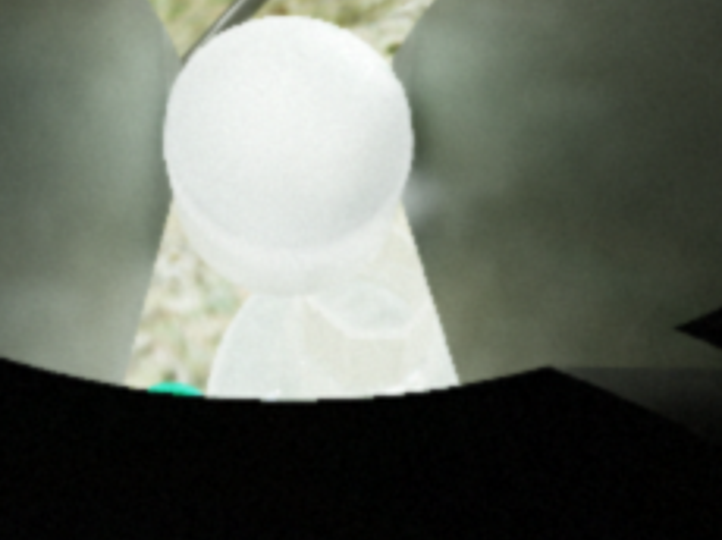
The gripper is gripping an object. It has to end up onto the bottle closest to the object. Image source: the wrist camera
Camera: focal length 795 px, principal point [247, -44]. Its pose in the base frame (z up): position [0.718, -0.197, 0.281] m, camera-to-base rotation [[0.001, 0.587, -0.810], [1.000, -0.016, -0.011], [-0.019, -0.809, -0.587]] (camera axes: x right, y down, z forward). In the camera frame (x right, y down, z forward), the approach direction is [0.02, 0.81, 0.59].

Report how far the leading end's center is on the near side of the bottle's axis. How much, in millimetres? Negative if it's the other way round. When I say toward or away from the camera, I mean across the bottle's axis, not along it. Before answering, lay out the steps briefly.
Leading end at [285, 180], bottle at [368, 274]
Gap along the axis ≈ 37.4 mm
Pushed straight on, it lands at [283, 333]
Its miss has a component of 69.1 px to the near side
Scale that way ≈ 5.73 px/mm
Offset = 69.1 / 5.73 = 12.1 mm
Final answer: +12.1
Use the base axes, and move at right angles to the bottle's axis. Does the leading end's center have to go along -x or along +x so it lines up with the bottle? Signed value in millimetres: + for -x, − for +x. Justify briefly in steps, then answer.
Move right ≈ 13.1 mm, along [0.15, 0.99, 0.00]
Move to the far side ≈ 12.1 mm, along [-0.99, 0.15, 0.00]
x: 13.1 × 0.15 + 12.1 × -0.99 = -10.0 mm
Final answer: +10.0
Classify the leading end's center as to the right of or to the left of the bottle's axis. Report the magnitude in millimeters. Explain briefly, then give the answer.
Leading end at [285, 180], bottle at [368, 274]
Gap along the axis ≈ 37.4 mm
Pushed straight on, it lands at [283, 333]
Its miss has a component of 81.2 px left
Scale that way ≈ 6.2 px/mm
Offset = 81.2 / 6.2 = 13.1 mm
Final answer: Left, 13.1 mm
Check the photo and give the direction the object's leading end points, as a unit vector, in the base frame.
[-0.31, 0.00, -0.95]
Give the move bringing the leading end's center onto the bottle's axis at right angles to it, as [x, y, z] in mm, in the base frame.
[-10.0, 14.7, 0.0]
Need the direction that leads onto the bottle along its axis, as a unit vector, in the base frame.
[0.00, 0.00, -1.00]
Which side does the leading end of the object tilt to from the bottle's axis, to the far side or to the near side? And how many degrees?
Far side, 18 degrees
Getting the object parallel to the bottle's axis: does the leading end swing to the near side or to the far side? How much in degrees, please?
Near side, 18 degrees
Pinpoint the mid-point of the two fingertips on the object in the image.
[276, 93]
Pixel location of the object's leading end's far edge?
[297, 81]
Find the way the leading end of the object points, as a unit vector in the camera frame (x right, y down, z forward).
[0.02, 0.59, 0.81]
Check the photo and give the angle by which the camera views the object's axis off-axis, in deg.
20 degrees
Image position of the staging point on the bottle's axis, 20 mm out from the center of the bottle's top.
[377, 199]
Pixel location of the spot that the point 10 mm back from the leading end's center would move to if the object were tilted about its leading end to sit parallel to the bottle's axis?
[285, 128]
